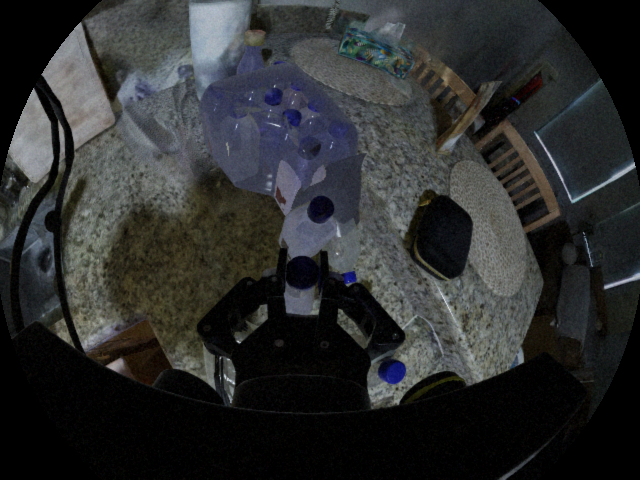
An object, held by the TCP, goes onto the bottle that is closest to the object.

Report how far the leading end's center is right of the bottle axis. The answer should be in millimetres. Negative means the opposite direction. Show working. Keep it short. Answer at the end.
Leading end at (301, 275), bottle at (297, 285)
Gap along the axis ≈ 22.7 mm
Pushed straight on, it lands at (298, 279)
Its miss has a component of 0.1 px right
Scale that way ≈ 0.95 px/mm
Offset = 0.1 / 0.95 = 0.1 mm
So: 0.1
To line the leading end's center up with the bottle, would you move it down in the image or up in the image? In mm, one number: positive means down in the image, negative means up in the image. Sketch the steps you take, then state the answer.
Leading end at (301, 275), bottle at (297, 285)
Gap along the axis ≈ 22.7 mm
Pushed straight on, it lands at (298, 279)
Its miss has a component of 6.5 px up in the image
Scale that way ≈ 0.95 px/mm
Offset = 6.5 / 0.95 = 6.8 mm
So: 6.8
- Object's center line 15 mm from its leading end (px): (302, 272)
